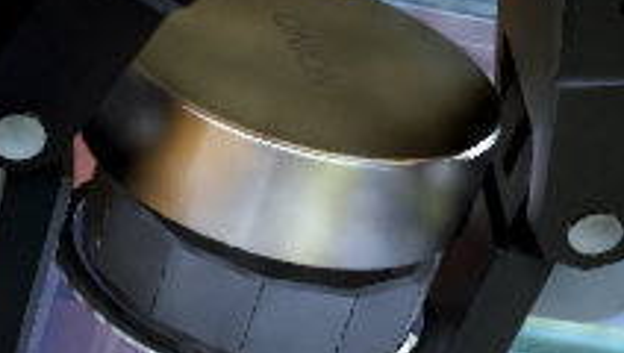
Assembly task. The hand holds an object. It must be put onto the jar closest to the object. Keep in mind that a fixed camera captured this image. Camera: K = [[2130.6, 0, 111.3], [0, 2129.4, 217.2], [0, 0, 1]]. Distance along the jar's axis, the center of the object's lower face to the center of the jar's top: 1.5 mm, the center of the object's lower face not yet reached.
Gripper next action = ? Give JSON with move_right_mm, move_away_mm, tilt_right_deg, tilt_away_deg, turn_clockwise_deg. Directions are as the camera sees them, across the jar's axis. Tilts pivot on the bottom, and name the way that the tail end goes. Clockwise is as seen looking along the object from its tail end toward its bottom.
{"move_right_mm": 1.4, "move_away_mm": -5.3, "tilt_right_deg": 1, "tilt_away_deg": 0, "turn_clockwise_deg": 0}
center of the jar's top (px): (274, 193)
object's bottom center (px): (272, 155)
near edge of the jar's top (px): (245, 277)
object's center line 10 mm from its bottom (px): (299, 74)
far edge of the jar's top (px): (298, 120)
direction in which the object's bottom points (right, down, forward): [-0.24, 0.83, 0.50]
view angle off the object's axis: 63°
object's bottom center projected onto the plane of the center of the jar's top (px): (268, 167)
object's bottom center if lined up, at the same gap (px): (278, 181)
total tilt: 1°
